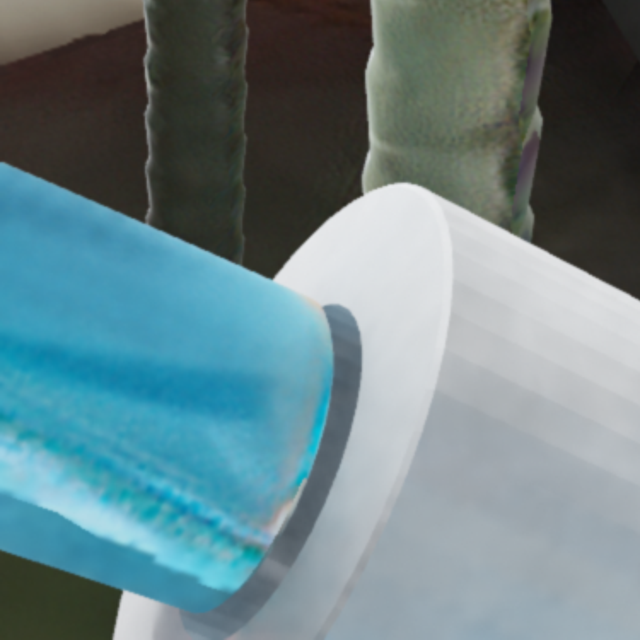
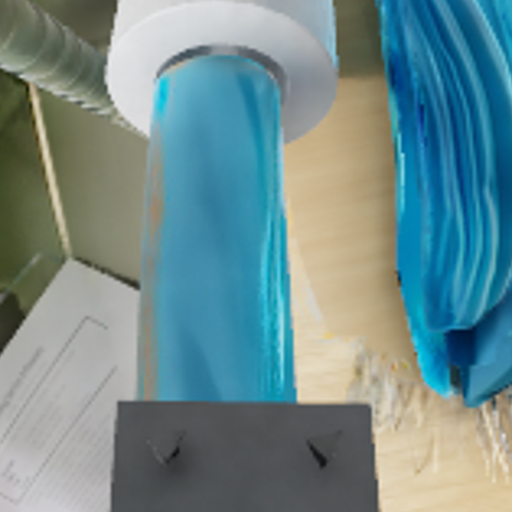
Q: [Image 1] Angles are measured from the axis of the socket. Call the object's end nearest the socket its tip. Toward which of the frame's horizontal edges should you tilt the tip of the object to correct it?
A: Toward the bottom edge

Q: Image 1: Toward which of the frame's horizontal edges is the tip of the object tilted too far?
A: Toward the top edge

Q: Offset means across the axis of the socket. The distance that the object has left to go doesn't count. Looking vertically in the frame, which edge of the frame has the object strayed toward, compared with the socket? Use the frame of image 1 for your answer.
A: The top edge

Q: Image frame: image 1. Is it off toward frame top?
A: Yes

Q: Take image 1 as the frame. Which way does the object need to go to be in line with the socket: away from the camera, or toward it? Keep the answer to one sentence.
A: It needs to go toward the camera.
